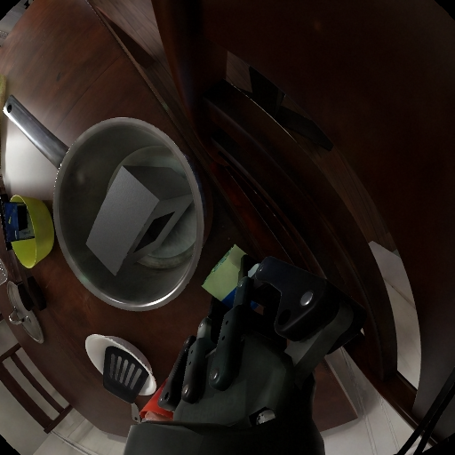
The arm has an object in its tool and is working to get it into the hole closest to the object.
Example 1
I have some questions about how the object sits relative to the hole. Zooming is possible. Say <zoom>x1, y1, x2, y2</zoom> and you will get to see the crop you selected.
<zoom>110, 140, 260, 290</zoom>
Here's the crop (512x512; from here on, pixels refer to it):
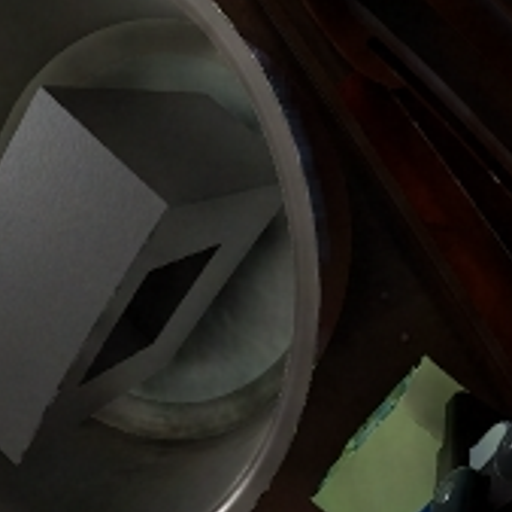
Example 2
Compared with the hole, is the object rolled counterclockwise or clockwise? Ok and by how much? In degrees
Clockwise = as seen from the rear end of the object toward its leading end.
Counterclockwise, 2°
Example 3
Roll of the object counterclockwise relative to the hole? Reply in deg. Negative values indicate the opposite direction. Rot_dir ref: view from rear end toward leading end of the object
2
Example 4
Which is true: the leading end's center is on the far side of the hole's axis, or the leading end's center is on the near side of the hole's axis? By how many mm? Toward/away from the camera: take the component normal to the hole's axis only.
Unclear from this view: somewhere between 9.0 mm to the near side and 4.0 mm to the far side. I'd look again from closer, or from another side.
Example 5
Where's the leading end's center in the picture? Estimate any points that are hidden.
(369, 425)
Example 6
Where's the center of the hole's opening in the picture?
(151, 312)
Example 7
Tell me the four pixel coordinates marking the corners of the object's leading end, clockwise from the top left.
(425, 354), (396, 406), (309, 500), (349, 439)
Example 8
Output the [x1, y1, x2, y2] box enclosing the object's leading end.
[309, 354, 425, 500]
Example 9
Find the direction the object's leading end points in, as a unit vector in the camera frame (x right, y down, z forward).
[-0.77, -0.64, 0.00]
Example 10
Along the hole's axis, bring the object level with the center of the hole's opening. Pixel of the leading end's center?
(187, 264)
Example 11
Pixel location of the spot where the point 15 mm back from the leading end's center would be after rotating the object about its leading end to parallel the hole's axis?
(419, 466)
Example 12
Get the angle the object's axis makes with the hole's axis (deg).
1°
